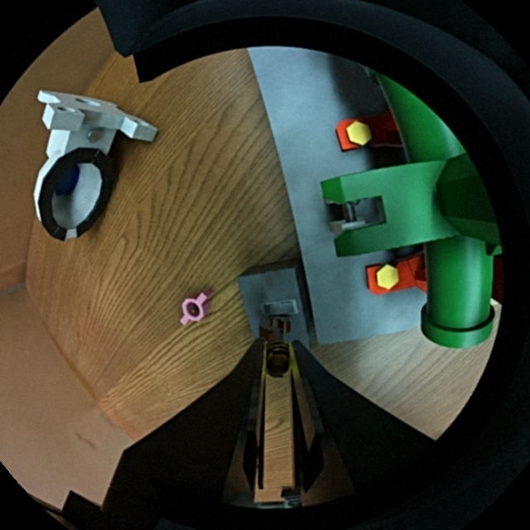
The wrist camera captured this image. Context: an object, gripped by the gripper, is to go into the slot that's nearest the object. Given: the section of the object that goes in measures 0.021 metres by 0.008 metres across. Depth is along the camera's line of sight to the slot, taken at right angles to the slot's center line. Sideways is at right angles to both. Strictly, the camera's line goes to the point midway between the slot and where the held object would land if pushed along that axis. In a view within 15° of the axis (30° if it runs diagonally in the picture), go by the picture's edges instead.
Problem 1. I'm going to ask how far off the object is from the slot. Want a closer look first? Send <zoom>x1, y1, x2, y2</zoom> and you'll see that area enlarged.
<zoom>200, 260, 350, 410</zoom>
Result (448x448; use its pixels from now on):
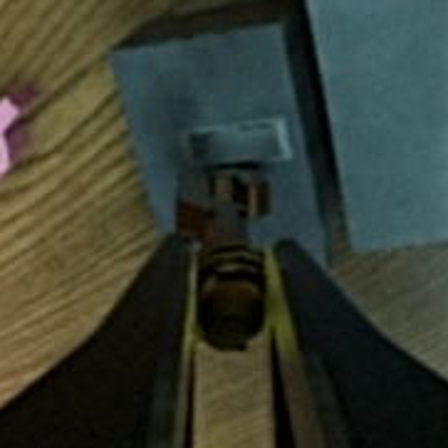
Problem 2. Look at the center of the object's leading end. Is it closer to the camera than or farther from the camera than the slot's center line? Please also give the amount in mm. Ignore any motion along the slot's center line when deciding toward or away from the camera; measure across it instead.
10 mm farther
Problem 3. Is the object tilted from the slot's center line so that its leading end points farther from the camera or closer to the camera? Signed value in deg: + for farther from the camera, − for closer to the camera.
16
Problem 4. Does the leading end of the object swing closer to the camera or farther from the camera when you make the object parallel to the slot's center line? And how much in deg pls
16° closer
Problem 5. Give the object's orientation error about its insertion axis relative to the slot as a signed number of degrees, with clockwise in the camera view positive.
11°
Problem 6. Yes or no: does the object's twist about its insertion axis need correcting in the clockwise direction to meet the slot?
No
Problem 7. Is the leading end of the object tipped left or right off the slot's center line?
Left
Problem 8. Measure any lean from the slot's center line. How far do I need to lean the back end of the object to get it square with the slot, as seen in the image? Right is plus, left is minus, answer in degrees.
-7°
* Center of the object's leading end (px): (223, 184)
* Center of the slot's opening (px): (234, 145)
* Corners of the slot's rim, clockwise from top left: (187, 134), (275, 121), (282, 156), (195, 167)
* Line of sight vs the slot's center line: 26°
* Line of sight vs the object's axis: 16°
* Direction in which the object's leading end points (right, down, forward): [0.03, -0.03, 1.00]
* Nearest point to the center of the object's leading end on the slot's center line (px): (232, 149)
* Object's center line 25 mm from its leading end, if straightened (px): (199, 237)
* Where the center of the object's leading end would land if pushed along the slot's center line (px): (225, 180)
